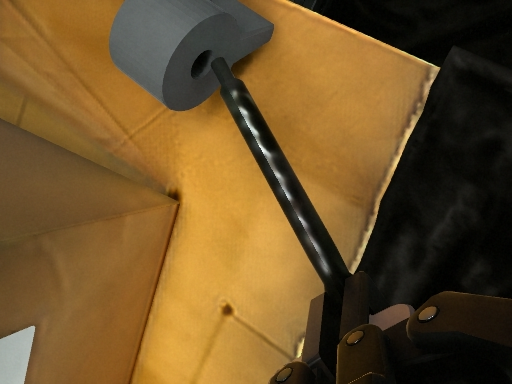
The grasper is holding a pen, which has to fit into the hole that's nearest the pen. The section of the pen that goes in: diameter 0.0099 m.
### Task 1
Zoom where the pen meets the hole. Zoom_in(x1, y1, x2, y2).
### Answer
zoom_in(170, 30, 310, 170)
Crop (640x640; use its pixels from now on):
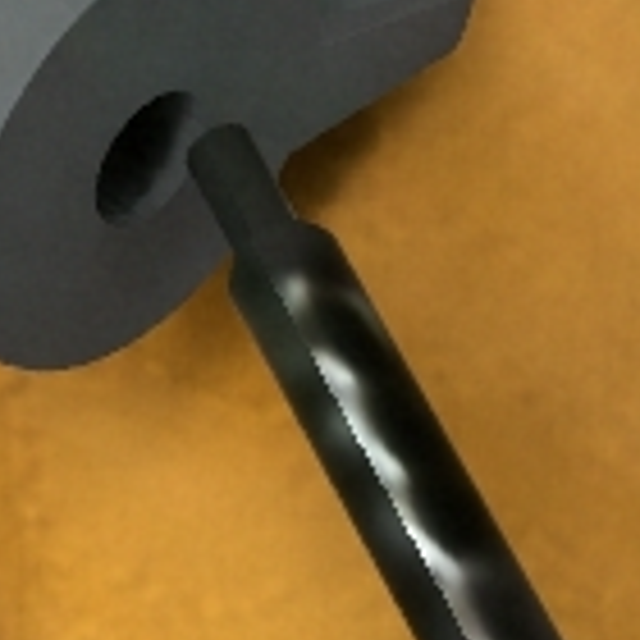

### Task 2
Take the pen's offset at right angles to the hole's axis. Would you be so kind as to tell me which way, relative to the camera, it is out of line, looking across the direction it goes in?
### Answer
Away from the camera

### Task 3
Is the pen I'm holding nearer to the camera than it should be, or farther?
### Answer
It's farther than it should be.

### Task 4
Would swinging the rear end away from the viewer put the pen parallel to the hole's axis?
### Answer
Yes

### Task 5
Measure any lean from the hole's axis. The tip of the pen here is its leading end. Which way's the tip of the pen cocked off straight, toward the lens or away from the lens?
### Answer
Away

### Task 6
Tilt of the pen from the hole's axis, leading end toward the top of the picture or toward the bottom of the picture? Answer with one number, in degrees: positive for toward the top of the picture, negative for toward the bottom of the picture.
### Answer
22

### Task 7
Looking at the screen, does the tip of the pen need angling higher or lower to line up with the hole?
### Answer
Lower
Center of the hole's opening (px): (150, 159)
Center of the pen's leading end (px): (218, 149)
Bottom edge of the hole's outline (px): (107, 224)
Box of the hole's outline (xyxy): [94, 89, 204, 227]
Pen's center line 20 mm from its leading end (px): (319, 333)
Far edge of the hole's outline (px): (183, 182)
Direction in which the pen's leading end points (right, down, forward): [-0.44, -0.83, 0.34]
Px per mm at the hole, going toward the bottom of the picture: 12.0
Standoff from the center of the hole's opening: 3.7 mm
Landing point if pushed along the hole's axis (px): (186, 126)
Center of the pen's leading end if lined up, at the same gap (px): (182, 182)
